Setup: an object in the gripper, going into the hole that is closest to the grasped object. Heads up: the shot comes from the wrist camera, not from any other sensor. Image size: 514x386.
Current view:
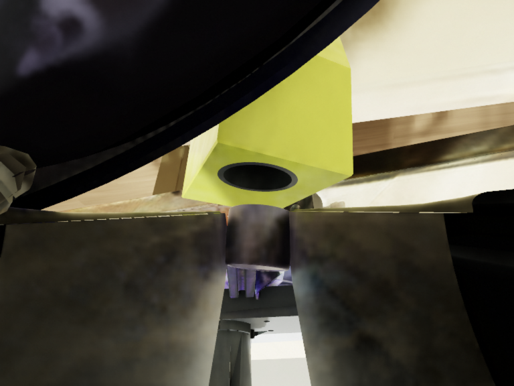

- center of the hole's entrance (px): (257, 178)
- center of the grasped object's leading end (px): (260, 213)
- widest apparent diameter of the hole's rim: 68 px
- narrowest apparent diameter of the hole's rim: 25 px
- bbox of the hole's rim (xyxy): [223, 164, 291, 189]
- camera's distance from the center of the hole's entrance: 8.2 cm
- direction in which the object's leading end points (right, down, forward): [0.09, -0.94, 0.32]
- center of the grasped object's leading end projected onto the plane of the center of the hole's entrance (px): (262, 185)
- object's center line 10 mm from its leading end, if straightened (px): (258, 249)

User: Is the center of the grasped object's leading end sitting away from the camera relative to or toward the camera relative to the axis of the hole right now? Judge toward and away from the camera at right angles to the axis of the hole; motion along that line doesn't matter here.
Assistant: away

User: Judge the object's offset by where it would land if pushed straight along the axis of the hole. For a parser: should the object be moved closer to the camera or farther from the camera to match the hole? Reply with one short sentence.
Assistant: It should be moved closer to the camera.

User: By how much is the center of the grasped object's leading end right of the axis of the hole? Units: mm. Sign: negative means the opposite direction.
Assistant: +1.7

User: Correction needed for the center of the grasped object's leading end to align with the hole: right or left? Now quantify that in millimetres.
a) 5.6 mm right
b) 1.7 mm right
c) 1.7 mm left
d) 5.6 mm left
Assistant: c
